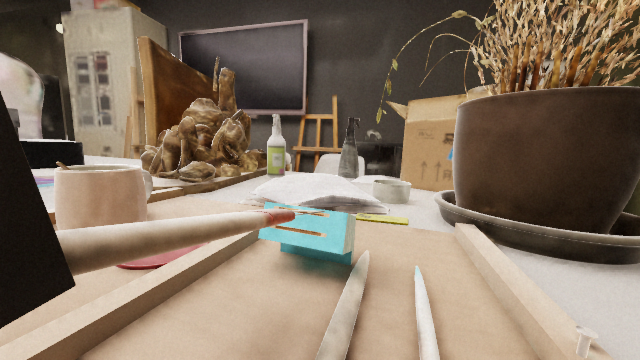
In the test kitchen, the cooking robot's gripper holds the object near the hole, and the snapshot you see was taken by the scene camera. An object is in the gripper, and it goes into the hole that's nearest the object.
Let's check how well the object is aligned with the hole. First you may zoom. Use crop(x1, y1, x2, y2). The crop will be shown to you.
crop(140, 60, 350, 270)
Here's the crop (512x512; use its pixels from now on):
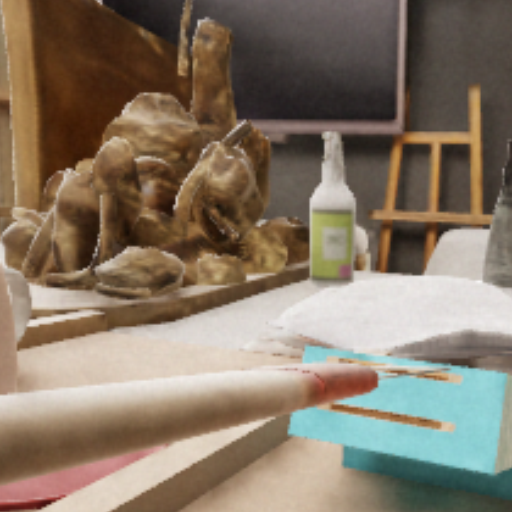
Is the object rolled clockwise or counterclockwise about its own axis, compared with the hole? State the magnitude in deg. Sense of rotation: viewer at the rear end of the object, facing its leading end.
7° counterclockwise
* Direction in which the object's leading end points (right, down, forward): [0.29, 0.06, 0.95]
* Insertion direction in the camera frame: [0.28, 0.21, 0.93]
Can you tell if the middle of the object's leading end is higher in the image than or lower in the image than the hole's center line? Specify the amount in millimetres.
0.9 mm higher
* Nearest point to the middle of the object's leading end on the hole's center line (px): (391, 369)
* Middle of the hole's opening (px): (391, 369)
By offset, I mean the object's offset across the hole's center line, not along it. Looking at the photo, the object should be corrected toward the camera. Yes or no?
No
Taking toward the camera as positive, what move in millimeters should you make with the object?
-2.1 mm
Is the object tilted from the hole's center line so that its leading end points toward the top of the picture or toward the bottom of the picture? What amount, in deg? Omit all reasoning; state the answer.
9° up
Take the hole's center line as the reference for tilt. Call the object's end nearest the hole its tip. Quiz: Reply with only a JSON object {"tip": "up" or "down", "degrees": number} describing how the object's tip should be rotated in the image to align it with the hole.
{"tip": "down", "degrees": 9}
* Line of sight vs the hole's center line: 22°
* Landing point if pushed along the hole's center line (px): (397, 368)
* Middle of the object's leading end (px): (397, 368)
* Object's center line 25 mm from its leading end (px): (369, 373)
